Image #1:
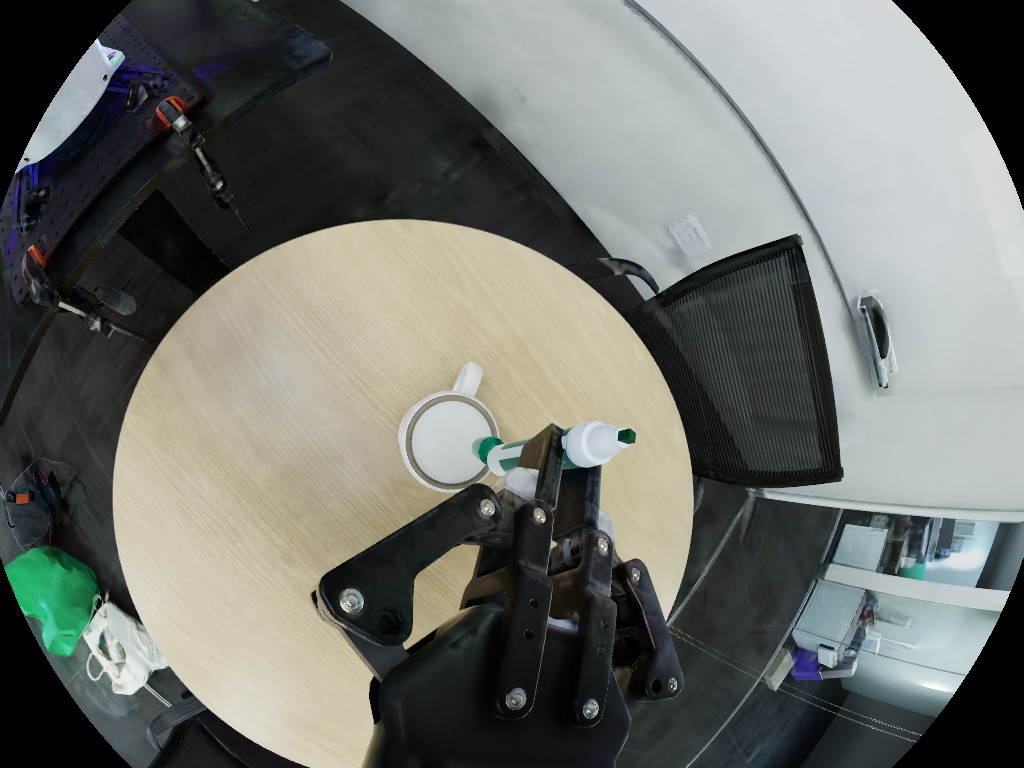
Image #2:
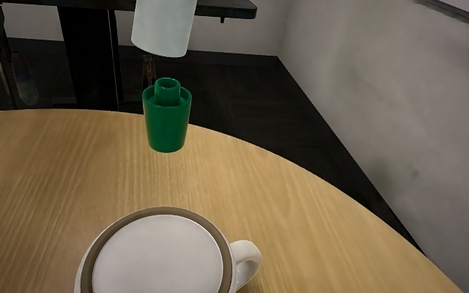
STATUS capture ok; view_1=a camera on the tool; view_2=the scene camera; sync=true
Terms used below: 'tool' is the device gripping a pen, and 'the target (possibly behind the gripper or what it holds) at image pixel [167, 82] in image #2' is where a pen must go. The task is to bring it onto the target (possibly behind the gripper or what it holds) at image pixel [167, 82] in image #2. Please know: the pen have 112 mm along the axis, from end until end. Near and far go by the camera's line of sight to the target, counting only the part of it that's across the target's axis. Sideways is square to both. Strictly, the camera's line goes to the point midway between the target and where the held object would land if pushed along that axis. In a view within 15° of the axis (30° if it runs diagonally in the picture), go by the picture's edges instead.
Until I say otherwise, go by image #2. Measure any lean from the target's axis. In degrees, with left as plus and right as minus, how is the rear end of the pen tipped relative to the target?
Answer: -9°

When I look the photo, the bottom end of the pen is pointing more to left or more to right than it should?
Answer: left

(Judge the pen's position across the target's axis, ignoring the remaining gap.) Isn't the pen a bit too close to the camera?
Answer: Yes

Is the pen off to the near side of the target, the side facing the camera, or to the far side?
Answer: near

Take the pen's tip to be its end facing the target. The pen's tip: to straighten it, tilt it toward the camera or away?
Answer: Away, by 5°.

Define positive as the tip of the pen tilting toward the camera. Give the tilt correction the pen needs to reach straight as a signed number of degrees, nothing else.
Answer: -5

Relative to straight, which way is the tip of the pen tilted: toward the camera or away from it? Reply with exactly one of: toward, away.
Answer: toward

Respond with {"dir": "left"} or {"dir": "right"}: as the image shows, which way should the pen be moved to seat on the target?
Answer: {"dir": "right"}

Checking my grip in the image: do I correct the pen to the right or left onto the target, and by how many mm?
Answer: Right, 3 mm

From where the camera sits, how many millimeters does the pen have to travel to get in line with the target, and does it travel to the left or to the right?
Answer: 3 mm, to the right
